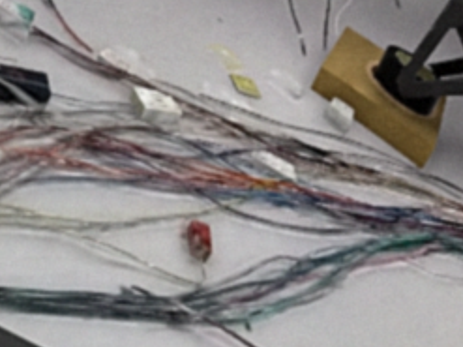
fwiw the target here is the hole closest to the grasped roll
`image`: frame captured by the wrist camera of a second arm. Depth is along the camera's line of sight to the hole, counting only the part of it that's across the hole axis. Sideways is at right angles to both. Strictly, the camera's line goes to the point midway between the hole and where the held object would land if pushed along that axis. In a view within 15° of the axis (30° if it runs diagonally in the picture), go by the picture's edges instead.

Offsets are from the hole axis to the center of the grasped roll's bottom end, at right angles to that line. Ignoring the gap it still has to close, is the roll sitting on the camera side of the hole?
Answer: Yes
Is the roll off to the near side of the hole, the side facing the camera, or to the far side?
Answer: near
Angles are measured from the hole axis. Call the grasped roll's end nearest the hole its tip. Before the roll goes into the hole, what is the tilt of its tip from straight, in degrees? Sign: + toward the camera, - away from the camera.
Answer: +5°
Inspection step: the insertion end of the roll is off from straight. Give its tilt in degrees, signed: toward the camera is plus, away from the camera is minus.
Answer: 5°
